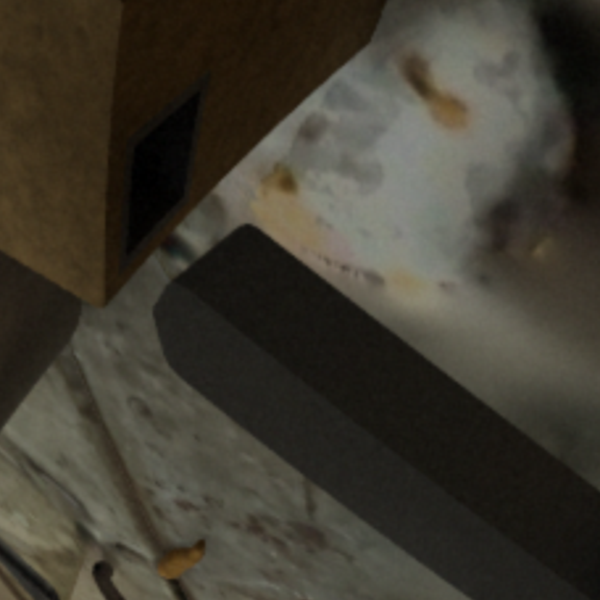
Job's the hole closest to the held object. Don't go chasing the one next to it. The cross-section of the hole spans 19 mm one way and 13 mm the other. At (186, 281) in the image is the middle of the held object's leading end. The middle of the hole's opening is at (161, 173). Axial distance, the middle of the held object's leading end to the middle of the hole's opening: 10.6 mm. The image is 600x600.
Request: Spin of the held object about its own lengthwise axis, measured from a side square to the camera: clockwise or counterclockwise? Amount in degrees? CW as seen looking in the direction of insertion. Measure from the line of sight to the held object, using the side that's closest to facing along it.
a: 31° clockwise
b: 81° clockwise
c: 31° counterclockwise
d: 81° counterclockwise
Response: a
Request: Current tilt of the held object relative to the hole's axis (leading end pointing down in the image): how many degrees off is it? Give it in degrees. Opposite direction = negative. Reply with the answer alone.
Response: -8
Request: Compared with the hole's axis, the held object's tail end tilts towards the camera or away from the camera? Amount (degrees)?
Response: 6° towards
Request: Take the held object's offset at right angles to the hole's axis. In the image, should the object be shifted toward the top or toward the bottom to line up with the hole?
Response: Toward the top
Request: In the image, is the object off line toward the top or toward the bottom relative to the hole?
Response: Toward the bottom
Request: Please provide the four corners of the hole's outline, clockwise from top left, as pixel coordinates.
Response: (134, 146), (201, 88), (183, 196), (126, 256)
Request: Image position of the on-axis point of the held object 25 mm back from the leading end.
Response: (342, 403)
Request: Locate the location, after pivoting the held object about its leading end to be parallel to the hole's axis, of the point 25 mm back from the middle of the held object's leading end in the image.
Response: (361, 378)
